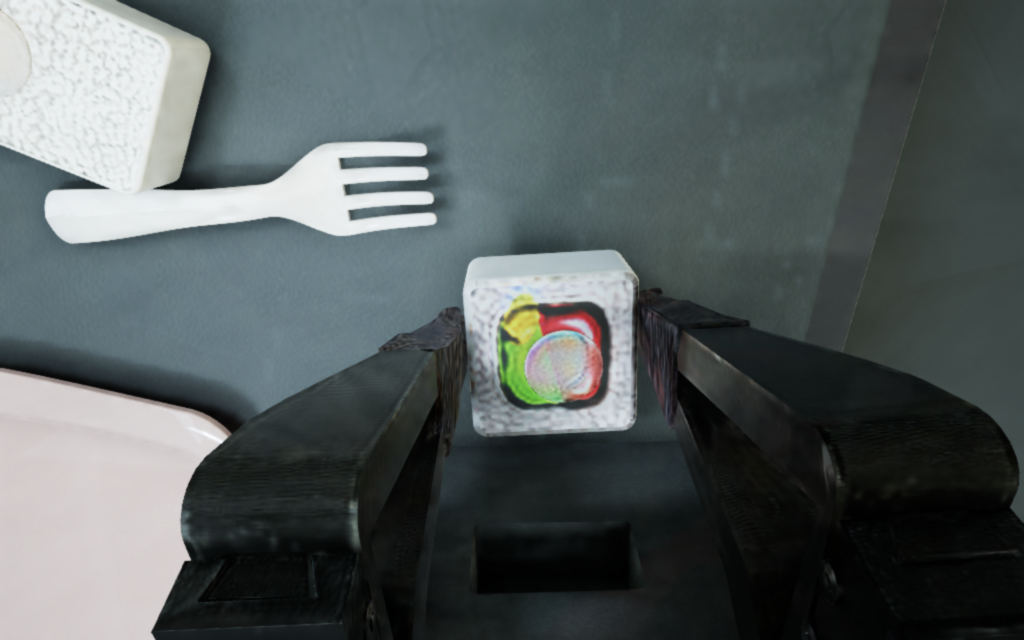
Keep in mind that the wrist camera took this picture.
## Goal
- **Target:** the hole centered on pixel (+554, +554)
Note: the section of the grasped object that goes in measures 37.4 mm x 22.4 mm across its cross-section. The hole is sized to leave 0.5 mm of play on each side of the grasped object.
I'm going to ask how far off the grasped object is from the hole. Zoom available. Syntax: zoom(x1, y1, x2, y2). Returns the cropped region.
zoom(270, 80, 830, 640)
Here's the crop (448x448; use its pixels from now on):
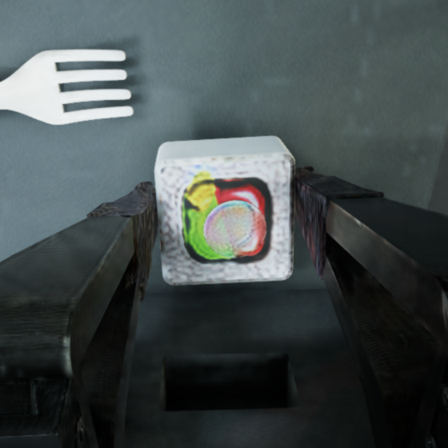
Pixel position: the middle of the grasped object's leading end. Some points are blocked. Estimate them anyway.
[225, 268]
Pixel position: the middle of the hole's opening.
[227, 379]
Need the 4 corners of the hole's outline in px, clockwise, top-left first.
[163, 355], [287, 352], [301, 408], [158, 411]
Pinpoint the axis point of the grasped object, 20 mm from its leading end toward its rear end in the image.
[224, 206]
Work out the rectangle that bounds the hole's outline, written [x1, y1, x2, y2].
[158, 352, 301, 411]
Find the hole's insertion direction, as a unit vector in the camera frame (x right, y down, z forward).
[0.03, 0.93, 0.36]
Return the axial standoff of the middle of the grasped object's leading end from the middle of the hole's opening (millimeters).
26.3
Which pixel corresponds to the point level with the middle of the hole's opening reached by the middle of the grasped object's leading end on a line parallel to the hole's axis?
[226, 340]
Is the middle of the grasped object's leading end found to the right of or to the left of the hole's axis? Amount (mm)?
0.1 mm left
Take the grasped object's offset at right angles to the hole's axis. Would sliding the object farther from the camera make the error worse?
Yes
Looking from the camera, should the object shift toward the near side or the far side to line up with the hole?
Near side
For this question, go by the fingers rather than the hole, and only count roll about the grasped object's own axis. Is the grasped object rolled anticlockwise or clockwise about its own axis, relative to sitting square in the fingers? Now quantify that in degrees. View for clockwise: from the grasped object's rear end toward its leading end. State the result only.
1 degree anticlockwise
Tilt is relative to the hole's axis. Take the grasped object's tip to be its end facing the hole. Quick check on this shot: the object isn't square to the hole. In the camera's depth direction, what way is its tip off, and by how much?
Toward the camera, 3°
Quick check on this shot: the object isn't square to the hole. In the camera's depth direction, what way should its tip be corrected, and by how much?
Away from the camera, 3°
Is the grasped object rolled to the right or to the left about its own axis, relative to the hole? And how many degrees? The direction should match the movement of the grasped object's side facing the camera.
1 degree right
